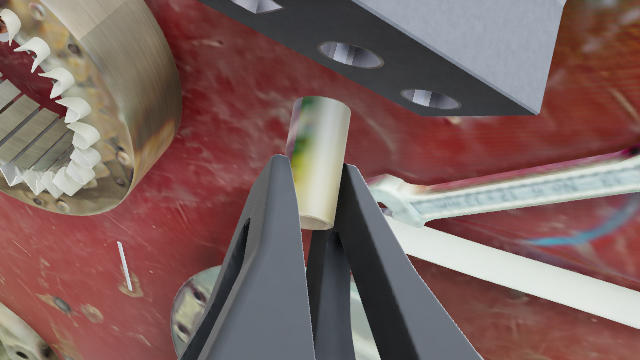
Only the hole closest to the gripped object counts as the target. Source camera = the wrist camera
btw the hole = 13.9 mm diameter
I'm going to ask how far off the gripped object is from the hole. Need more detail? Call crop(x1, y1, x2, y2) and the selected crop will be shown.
crop(150, 0, 450, 300)
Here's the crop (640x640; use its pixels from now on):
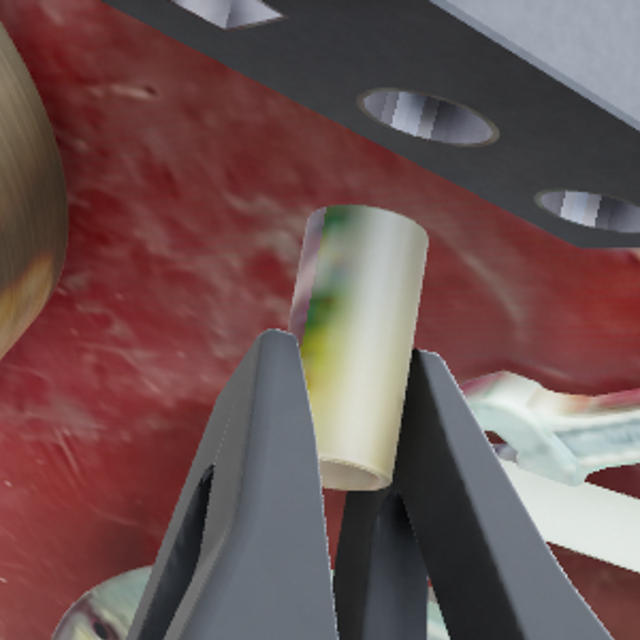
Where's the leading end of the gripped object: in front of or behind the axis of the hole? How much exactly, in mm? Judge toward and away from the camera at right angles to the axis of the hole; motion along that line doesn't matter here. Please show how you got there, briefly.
Leading end at [367, 230], hole at [427, 118]
Gap along the axis ≈ 12.8 mm
Pushed straight in, it lands at [397, 118]
Its miss has a component of 8.0 px away from the viewer
Scale that way ≈ 2.89 px/mm
Offset = 8.0 / 2.89 = 2.8 mm
=> behind, 2.8 mm
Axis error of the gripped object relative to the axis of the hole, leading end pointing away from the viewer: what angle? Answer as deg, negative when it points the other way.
10
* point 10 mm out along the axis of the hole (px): [404, 207]
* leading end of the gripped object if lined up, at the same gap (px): [397, 232]
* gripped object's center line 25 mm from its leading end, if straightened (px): [307, 456]
